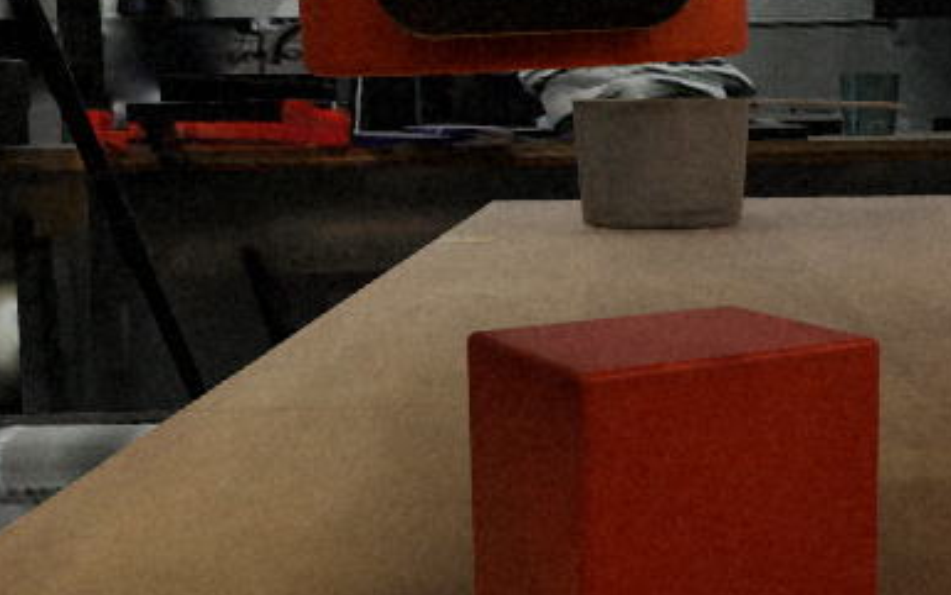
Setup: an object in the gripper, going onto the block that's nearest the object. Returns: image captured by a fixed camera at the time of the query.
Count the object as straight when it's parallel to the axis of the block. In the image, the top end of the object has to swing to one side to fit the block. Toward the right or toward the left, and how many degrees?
Toward the right, 3°

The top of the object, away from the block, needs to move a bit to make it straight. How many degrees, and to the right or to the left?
3° to the right

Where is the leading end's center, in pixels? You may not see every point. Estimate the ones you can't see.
[531, 64]

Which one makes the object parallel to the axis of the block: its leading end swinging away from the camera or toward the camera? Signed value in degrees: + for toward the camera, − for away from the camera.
3

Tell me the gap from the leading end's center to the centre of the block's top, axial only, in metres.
0.0263 m

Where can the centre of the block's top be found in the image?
[668, 332]

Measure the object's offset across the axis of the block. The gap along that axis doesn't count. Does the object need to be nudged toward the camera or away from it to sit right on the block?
Away from it

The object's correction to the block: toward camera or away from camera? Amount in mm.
Away from camera, 19.0 mm.

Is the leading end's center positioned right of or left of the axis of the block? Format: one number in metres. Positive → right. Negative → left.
-0.0122

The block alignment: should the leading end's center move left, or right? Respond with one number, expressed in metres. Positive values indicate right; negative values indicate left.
0.0122

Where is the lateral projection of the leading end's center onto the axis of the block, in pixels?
[665, 69]

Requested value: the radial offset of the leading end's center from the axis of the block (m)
0.0226 m

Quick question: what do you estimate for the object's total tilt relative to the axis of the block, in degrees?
4 degrees
